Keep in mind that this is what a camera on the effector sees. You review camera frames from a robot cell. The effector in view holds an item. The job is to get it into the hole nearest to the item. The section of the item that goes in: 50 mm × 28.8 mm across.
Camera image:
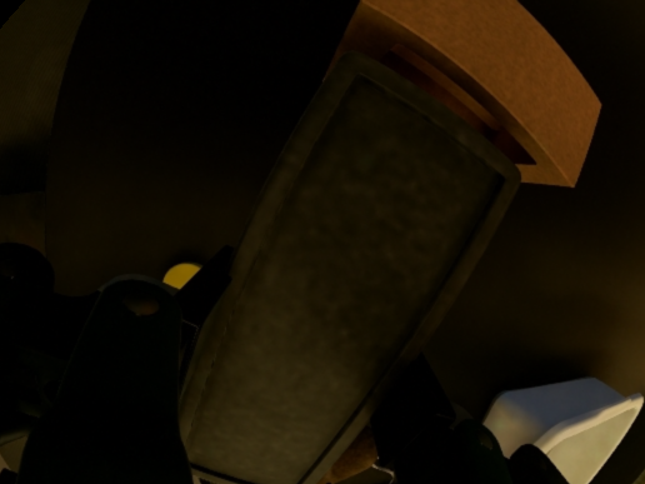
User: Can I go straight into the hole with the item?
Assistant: Not yet. Roll the item 2.7° clockwise, as seen from its back end. Shift the item 5.3 mm right and 9.5 mm to the far side. Then slide it straight in.
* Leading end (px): (423,119)
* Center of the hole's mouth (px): (449,113)
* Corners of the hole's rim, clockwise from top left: (395,40), (538,164), (479,165), (362,79)
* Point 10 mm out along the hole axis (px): (434,139)
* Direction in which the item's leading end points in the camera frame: [0.47, -0.85, -0.24]
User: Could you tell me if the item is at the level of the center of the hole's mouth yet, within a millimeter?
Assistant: No
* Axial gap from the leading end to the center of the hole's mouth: 10.6 mm
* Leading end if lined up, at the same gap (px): (434,141)
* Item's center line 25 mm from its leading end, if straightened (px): (376,201)
